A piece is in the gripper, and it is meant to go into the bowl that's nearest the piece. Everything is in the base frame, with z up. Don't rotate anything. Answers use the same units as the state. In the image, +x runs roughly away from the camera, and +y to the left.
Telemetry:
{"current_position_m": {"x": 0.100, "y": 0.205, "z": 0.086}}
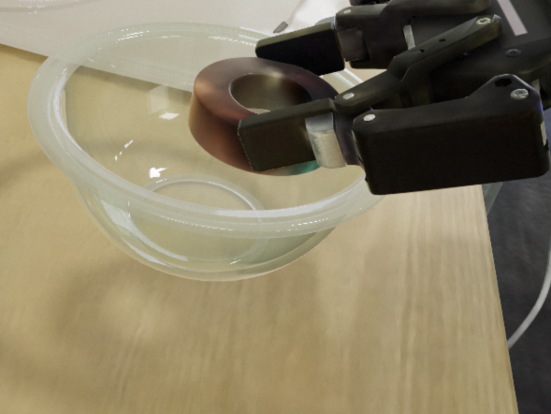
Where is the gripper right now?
{"x": 0.100, "y": 0.205, "z": 0.086}
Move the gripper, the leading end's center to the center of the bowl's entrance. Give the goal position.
{"x": 0.132, "y": 0.221, "z": 0.079}
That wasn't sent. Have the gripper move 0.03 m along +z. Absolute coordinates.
{"x": 0.100, "y": 0.205, "z": 0.116}
